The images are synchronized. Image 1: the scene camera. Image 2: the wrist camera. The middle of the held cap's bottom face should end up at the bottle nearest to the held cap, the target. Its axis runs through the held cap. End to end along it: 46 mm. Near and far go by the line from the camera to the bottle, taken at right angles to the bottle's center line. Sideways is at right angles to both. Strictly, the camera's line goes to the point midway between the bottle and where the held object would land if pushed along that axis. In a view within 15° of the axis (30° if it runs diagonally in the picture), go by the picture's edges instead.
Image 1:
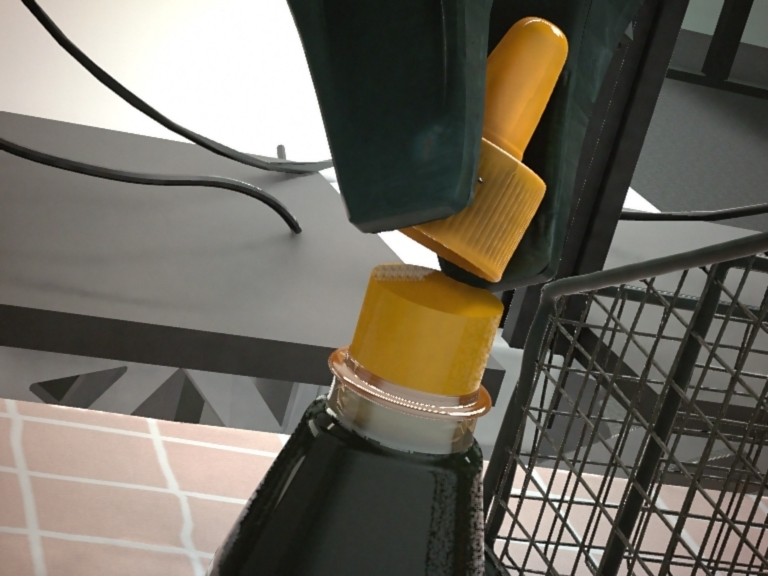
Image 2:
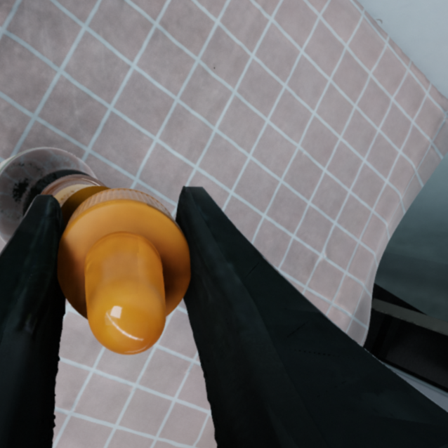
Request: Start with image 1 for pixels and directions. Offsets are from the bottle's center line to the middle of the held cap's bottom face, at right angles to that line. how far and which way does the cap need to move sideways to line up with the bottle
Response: 5.2 mm right
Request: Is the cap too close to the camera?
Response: Yes.
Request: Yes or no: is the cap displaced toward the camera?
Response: Yes
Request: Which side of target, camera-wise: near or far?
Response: Near.
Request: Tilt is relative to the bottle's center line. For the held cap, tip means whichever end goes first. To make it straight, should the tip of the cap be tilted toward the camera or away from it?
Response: The tip should be tilted 20° away from the camera.
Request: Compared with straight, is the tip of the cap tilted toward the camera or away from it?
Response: The tip is tilted 20° toward the camera.
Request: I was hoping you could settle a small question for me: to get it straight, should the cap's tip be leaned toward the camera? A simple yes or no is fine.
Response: No
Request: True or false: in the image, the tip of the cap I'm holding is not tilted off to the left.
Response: False
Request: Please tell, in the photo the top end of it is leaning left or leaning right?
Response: right
